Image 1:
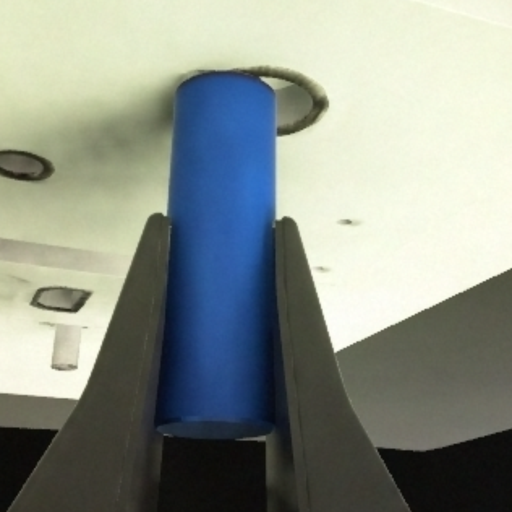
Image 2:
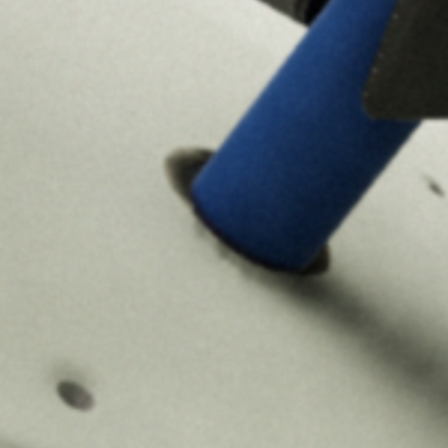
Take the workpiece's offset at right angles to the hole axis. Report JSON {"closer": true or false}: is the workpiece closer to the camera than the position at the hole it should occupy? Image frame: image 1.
{"closer": true}

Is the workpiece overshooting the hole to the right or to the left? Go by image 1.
left

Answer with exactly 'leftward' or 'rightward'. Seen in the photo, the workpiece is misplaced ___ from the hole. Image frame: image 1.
leftward

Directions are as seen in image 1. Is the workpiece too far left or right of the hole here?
left
